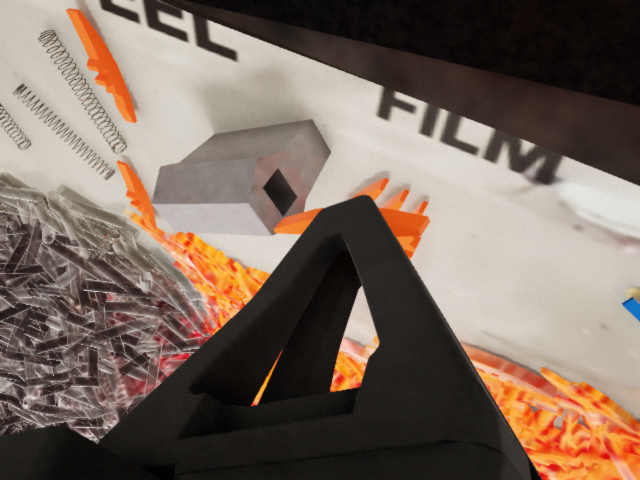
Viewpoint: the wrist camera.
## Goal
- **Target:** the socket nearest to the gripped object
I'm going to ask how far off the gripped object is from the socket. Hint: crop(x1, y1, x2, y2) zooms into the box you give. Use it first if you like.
crop(190, 160, 370, 340)
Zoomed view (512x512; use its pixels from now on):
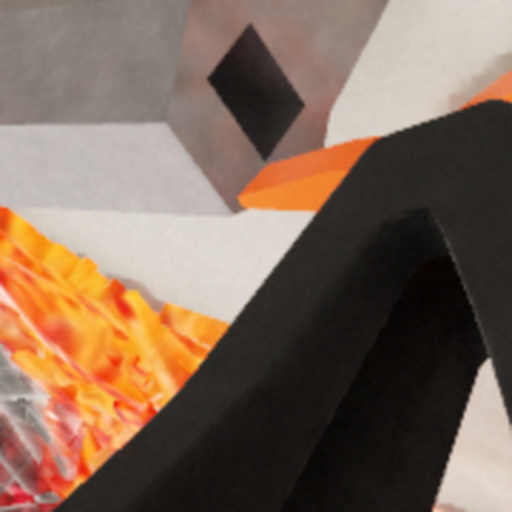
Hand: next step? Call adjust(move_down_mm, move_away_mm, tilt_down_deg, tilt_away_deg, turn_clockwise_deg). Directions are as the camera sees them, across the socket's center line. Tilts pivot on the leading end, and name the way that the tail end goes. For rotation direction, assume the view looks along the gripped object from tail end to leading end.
adjust(-9.8, 6.2, 0, 0, -8)
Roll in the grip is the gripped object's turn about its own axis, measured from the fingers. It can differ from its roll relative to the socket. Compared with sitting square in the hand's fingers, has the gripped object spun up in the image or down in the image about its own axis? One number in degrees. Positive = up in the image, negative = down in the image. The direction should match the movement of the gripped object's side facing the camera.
11.9
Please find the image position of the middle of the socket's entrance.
(257, 92)
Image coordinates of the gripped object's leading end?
(254, 185)
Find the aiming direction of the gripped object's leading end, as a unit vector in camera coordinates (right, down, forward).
[-0.76, -0.03, 0.65]
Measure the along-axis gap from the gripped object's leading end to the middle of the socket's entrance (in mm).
6 mm
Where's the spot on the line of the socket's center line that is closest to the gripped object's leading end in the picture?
(296, 91)
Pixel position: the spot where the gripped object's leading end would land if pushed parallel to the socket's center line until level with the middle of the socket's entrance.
(216, 184)
